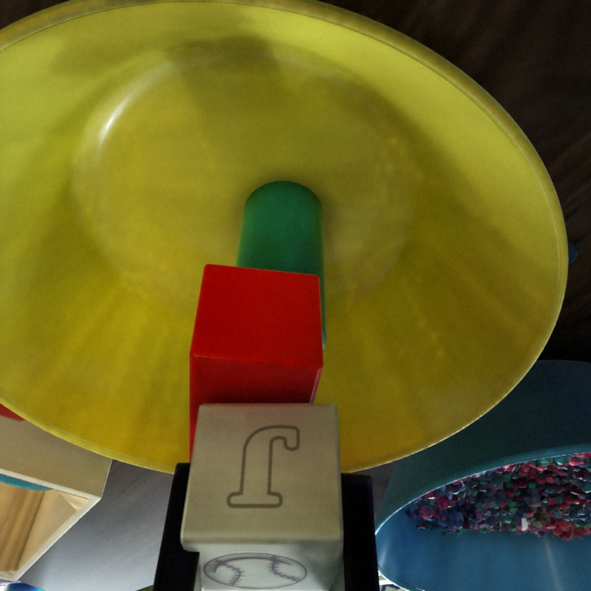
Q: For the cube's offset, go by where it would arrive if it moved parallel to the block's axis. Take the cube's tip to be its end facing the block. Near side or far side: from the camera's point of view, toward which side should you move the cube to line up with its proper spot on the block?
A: Far side

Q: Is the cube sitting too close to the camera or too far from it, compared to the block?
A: Too close

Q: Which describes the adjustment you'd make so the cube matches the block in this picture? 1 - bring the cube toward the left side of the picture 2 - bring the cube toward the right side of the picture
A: 1

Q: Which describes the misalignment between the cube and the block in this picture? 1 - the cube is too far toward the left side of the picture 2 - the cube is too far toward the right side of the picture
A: 2

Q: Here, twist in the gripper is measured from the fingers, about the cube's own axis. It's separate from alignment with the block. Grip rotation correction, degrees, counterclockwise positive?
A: -7.4°

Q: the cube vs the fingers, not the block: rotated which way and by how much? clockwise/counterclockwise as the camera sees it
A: counterclockwise, 7.4°

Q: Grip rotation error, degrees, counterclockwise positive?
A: +7.4°

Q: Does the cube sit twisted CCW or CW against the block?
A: It sits twisted 9.0° CCW.
